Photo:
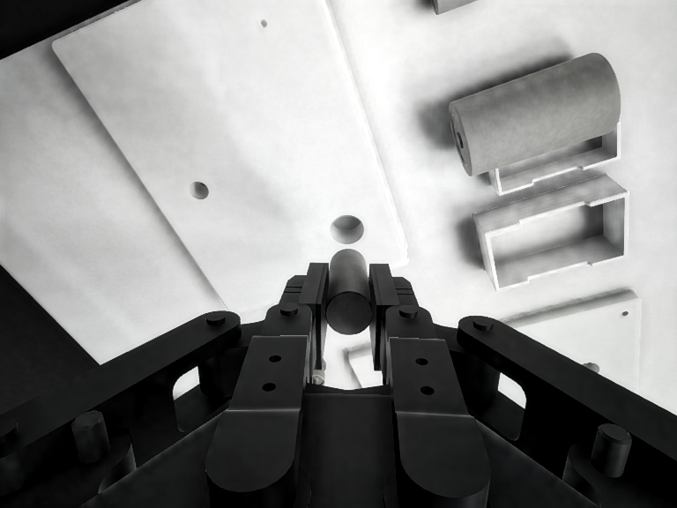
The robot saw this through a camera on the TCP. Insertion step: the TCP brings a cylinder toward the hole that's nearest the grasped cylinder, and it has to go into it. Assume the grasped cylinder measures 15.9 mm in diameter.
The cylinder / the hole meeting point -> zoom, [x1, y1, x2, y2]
[190, 150, 460, 420]
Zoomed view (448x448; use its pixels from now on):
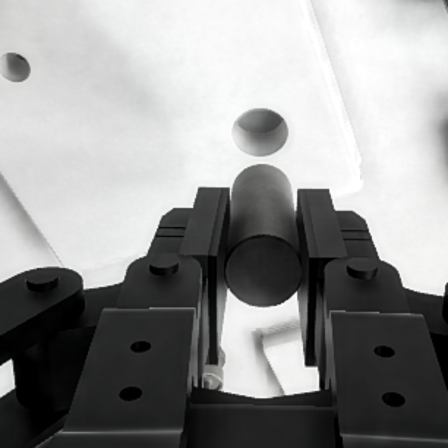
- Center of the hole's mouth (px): [259, 133]
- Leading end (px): [261, 192]
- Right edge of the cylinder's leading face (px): [292, 191]
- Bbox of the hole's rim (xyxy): [231, 108, 287, 156]
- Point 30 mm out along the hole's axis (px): [262, 191]
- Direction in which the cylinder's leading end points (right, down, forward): [0.01, -0.30, 0.95]
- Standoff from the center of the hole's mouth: 30.3 mm
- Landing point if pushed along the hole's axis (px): [259, 132]
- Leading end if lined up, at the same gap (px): [262, 192]
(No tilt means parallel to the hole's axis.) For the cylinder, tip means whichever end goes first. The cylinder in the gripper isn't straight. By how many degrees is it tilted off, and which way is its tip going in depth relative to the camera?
17°, tip away from the camera
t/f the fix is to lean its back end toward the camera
false
